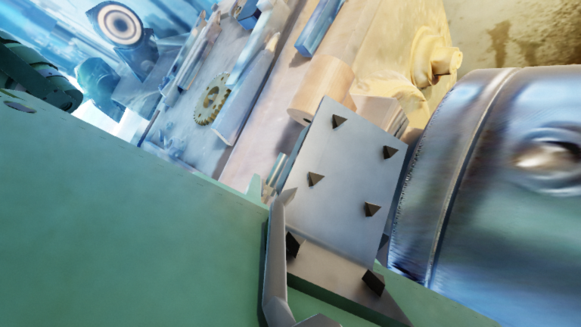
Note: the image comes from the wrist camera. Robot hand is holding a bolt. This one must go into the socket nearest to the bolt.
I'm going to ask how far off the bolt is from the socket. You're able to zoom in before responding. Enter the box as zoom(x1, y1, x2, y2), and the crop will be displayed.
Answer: zoom(250, 80, 360, 190)
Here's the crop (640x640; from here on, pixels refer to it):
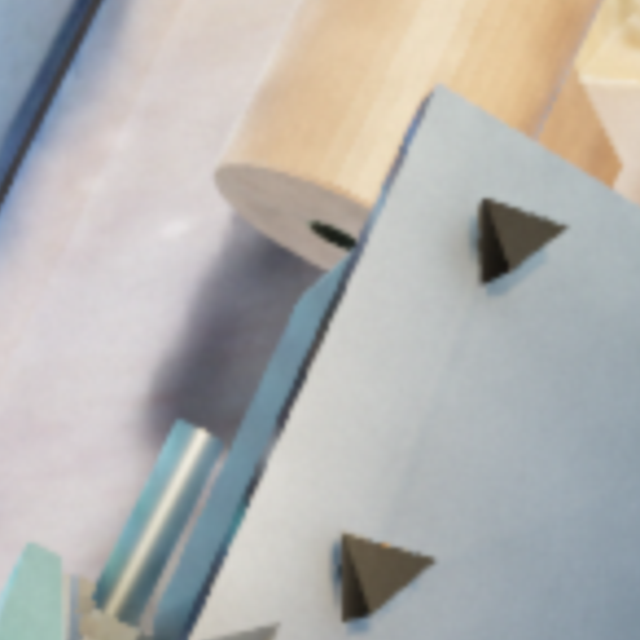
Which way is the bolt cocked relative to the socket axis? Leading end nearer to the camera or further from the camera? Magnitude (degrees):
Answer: 0 degrees
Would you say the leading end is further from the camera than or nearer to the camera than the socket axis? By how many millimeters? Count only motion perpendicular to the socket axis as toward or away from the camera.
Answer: Nearer, 5.3 mm
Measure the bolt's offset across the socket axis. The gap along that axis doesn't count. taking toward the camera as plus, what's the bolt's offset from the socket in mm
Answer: +5.3 mm
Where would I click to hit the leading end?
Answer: [200, 432]
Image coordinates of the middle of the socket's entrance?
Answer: [335, 236]
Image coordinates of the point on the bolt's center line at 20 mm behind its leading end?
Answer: [119, 598]
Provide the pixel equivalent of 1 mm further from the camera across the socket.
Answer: 2.4
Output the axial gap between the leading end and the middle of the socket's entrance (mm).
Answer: 27.5 mm
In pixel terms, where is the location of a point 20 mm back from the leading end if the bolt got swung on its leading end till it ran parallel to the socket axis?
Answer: [119, 598]
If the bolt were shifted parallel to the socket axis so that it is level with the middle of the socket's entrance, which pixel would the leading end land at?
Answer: [310, 209]
